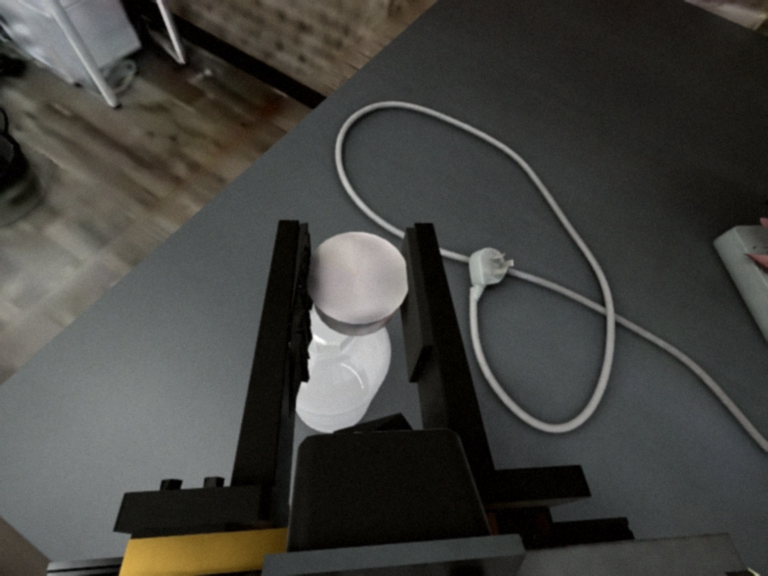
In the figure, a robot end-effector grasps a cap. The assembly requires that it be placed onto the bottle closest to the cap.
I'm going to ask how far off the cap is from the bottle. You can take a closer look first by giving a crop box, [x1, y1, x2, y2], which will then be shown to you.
[240, 230, 430, 420]
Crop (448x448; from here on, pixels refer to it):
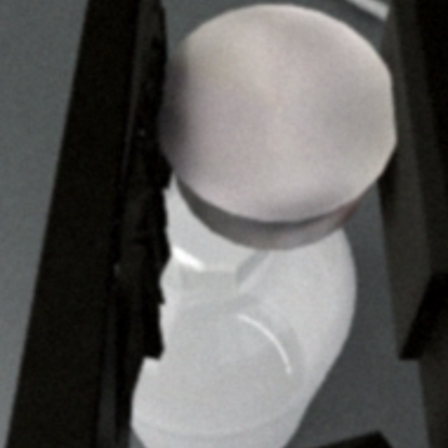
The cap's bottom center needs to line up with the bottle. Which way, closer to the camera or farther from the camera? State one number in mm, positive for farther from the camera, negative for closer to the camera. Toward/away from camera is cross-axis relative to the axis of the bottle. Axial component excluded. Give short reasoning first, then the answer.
Bottom at (273, 155), bottle at (208, 207)
Gap along the axis ≈ 32.1 mm
Pushed straight on, it lands at (265, 224)
Its miss has a component of 15.9 px closer to the camera
Scale that way ≈ 4.94 px/mm
Offset = 15.9 / 4.94 = 3.2 mm
Answer: 3.2
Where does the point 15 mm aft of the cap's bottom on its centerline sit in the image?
(277, 111)
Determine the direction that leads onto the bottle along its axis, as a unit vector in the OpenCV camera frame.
[-0.11, 0.43, 0.90]
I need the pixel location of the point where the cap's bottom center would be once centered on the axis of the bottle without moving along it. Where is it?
(204, 135)
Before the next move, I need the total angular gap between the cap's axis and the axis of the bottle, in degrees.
1°
